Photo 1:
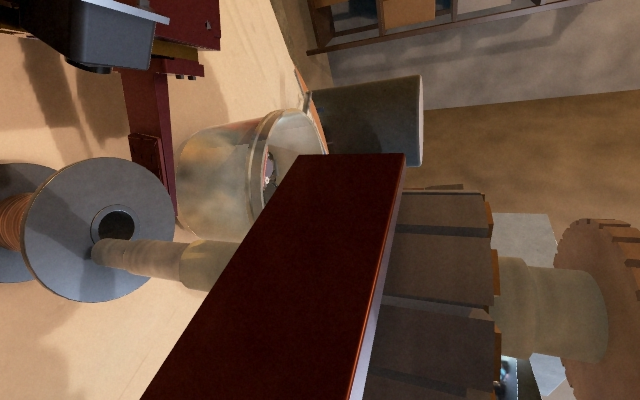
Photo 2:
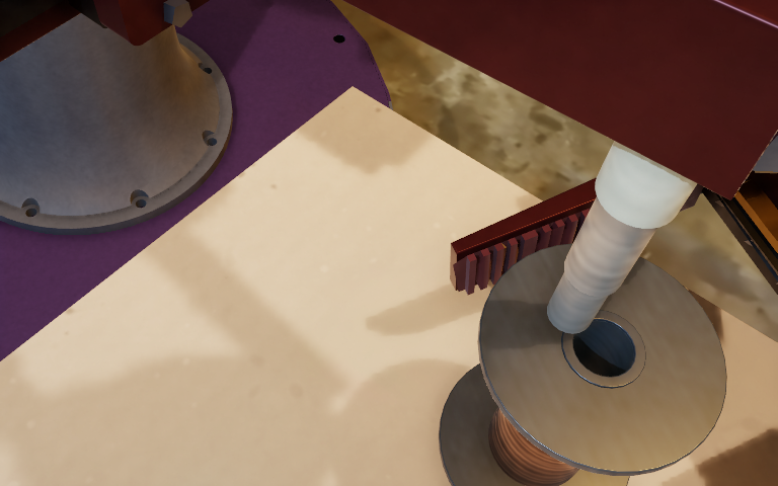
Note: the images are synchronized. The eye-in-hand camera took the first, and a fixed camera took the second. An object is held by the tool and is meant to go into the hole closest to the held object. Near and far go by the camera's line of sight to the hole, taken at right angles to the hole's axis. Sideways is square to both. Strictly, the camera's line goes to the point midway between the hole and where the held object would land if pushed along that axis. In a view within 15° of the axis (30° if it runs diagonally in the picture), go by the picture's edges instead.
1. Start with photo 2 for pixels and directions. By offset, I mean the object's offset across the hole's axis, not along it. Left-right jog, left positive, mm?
-10 mm

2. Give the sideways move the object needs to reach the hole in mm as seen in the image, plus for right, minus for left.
+10 mm

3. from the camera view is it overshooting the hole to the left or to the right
to the left
